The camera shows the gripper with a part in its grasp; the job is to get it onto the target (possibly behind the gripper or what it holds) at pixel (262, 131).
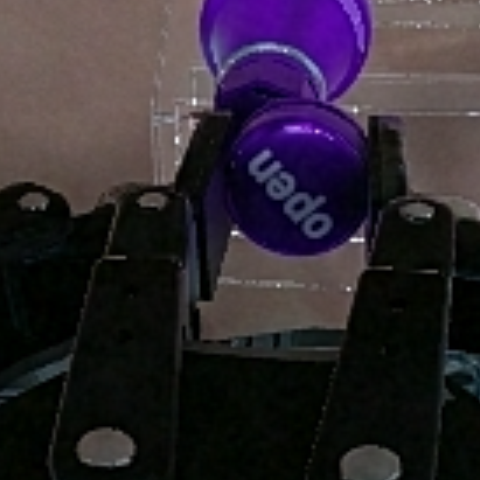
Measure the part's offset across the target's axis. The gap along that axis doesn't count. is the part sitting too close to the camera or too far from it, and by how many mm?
too far from the camera, 2 mm
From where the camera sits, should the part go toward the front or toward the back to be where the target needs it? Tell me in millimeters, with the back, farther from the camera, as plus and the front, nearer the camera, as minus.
-2 mm
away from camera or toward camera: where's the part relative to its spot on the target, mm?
away from camera, 2 mm
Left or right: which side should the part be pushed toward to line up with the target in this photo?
left
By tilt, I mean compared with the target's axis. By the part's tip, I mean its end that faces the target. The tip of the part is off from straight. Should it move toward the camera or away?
toward
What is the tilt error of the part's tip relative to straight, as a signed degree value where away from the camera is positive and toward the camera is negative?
+12°
